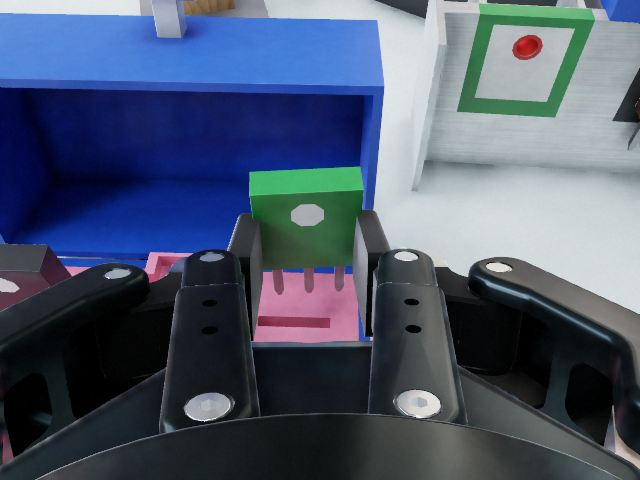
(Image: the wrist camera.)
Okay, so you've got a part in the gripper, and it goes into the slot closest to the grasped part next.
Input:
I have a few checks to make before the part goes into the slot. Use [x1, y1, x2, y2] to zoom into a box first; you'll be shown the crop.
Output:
[230, 140, 440, 350]
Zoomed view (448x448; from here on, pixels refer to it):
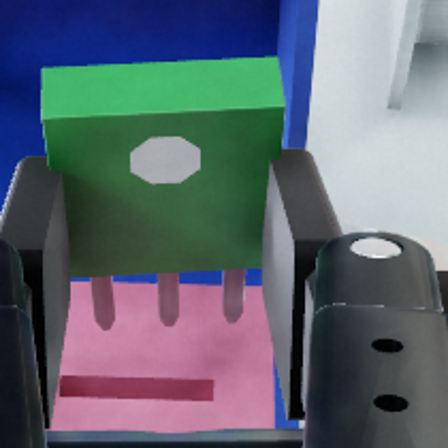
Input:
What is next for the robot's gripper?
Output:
Twist the part 6 degrees clockwise, as seen from its rear end. Shift the part 5.6 mm left and 6.7 mm towards the camera. Then slide it straight in.
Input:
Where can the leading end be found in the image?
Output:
(169, 324)
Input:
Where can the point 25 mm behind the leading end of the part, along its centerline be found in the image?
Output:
(166, 228)
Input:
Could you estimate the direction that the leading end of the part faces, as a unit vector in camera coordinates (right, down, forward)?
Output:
[0.00, 0.62, 0.78]
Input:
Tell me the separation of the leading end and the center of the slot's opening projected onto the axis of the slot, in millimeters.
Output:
8.0
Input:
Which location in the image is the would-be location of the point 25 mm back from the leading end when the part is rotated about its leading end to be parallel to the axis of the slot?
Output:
(167, 229)
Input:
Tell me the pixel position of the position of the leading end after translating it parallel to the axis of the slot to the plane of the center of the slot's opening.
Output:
(169, 350)
